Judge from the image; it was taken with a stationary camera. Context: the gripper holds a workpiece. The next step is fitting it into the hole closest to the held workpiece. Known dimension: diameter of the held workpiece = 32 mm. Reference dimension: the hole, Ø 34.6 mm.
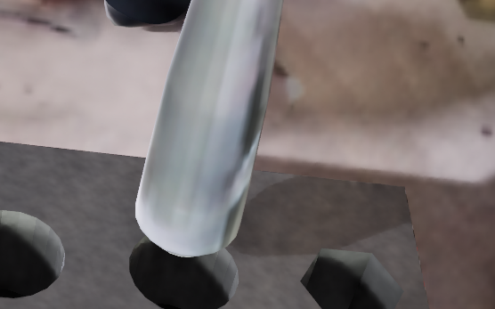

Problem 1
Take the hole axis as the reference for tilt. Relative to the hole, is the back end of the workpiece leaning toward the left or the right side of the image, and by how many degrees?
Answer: Toward the left side, 2 degrees

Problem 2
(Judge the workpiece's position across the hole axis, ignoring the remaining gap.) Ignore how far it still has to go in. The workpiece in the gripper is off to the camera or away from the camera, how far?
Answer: Away from the camera, 3.0 mm.

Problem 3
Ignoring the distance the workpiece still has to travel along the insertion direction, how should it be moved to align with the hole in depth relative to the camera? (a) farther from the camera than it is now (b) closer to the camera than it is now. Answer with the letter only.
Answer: b

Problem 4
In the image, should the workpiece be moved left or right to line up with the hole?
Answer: Right
